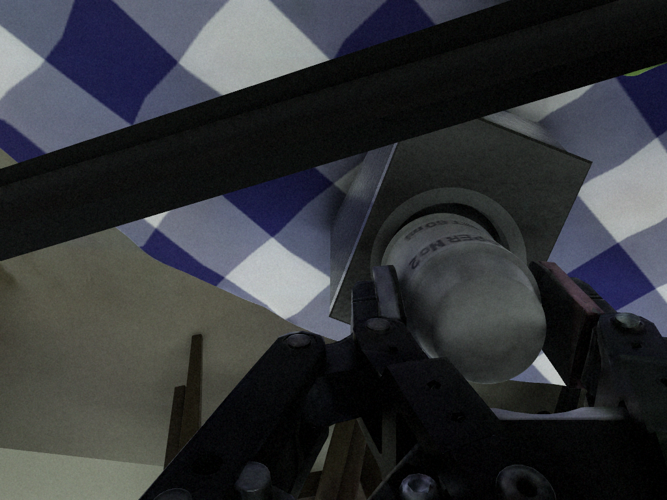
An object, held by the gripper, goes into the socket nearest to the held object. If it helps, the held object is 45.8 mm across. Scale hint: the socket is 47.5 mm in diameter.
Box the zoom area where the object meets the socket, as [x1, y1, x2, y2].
[320, 160, 560, 400]
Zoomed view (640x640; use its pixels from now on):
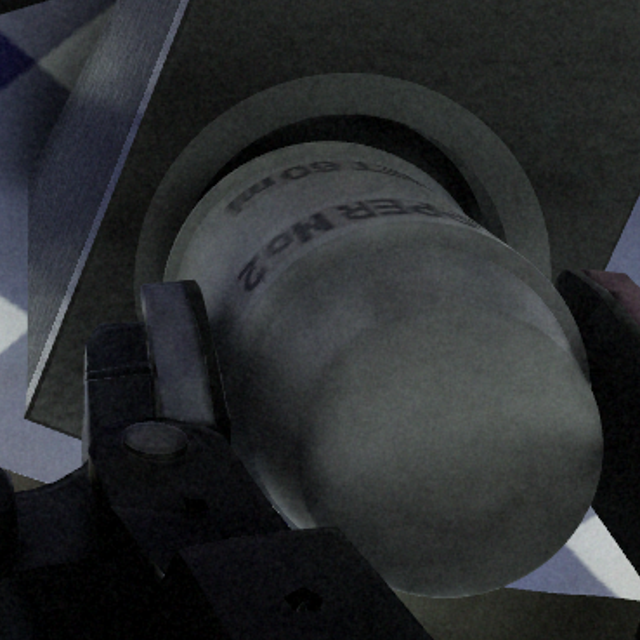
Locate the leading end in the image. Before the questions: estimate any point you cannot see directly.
(322, 302)
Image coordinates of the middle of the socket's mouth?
(341, 281)
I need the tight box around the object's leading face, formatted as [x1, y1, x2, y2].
[161, 141, 484, 457]
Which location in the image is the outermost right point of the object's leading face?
(485, 303)
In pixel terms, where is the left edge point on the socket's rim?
(174, 280)
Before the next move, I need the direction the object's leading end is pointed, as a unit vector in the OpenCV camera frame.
[0.02, -0.17, 0.99]
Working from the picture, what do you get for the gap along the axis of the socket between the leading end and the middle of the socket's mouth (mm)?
1.2 mm
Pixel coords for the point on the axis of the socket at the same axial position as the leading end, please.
(343, 283)
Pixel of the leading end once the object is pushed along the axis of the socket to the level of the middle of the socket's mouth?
(321, 300)
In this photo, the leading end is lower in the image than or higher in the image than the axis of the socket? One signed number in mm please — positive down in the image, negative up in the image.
2.8
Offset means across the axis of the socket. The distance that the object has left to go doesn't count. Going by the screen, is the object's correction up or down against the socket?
The correction is up on the screen.
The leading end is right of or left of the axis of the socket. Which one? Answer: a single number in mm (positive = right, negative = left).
-2.8
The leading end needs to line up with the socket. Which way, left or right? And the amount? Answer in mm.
right, 2.8 mm
